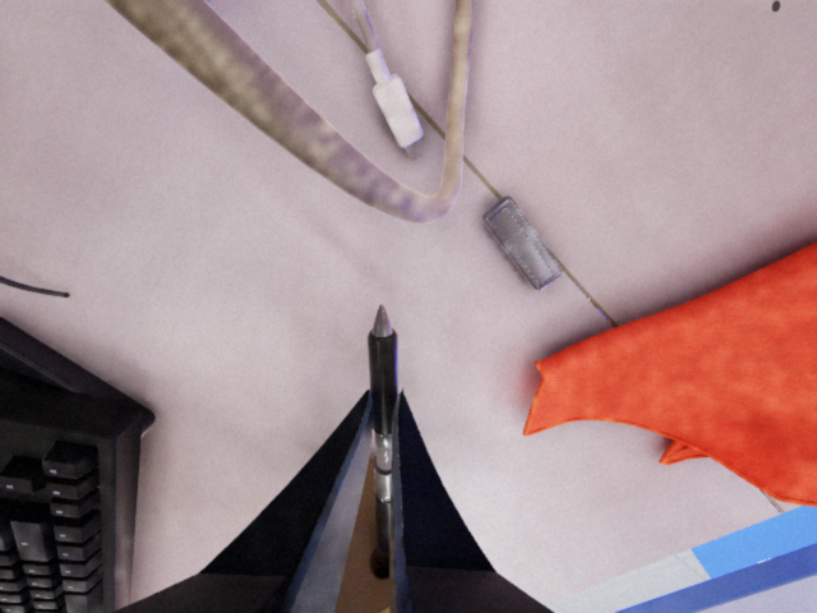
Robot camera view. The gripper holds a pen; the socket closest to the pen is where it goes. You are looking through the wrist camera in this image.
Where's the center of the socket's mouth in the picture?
(383, 561)
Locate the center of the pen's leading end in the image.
(388, 540)
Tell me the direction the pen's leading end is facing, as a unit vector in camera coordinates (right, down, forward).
[-0.01, 0.91, 0.42]
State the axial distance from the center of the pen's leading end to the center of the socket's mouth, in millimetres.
1 mm
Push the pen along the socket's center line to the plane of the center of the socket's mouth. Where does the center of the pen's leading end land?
(388, 540)
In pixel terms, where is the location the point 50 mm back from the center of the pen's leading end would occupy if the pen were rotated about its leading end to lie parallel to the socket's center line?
(388, 474)
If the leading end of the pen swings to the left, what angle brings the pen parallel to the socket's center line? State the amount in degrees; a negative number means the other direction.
+1
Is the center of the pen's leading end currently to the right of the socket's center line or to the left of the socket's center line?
Right
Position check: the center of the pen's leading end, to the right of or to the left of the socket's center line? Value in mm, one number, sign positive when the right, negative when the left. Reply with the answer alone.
+3
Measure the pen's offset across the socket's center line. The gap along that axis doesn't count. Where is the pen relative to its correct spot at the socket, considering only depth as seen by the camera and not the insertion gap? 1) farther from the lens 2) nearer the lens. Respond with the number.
1
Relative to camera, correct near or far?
Near
